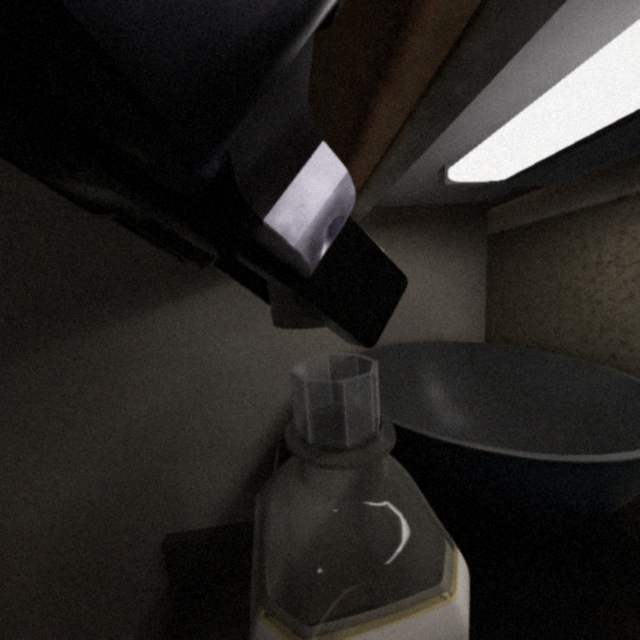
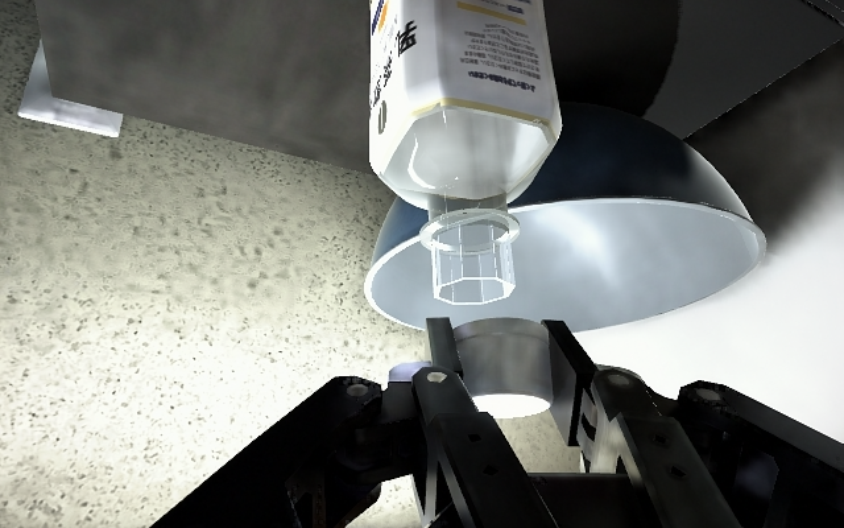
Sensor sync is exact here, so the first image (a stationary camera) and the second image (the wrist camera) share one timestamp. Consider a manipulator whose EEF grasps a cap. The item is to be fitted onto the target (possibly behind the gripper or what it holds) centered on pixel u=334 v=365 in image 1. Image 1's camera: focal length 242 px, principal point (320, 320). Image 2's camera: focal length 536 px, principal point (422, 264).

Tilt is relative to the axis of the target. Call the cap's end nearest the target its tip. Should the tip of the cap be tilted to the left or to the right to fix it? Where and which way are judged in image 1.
The tip should be tilted to the left.
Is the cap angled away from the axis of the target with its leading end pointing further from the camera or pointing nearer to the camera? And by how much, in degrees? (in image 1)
5.3° further
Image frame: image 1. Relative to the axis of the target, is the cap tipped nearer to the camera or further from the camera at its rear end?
Nearer
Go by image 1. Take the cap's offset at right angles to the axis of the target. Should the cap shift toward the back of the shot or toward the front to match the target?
Toward the front
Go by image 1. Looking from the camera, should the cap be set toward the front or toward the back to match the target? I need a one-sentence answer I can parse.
It should be set toward the front.
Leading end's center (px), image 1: (323, 315)
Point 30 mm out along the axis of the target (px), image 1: (327, 262)
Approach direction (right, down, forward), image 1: [0.07, 0.99, 0.14]
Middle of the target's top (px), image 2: (473, 292)
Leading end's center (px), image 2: (496, 337)
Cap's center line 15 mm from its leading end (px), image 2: (499, 384)
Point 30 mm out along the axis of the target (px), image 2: (480, 387)
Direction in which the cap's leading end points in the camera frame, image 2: [0.00, -0.87, 0.49]
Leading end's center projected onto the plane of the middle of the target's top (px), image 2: (492, 292)
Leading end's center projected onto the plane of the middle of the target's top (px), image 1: (326, 359)
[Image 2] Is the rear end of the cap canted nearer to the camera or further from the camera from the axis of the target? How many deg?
6.8° nearer
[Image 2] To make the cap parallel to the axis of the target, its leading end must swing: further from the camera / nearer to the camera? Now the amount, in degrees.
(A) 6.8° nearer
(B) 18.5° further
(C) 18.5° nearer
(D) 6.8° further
A
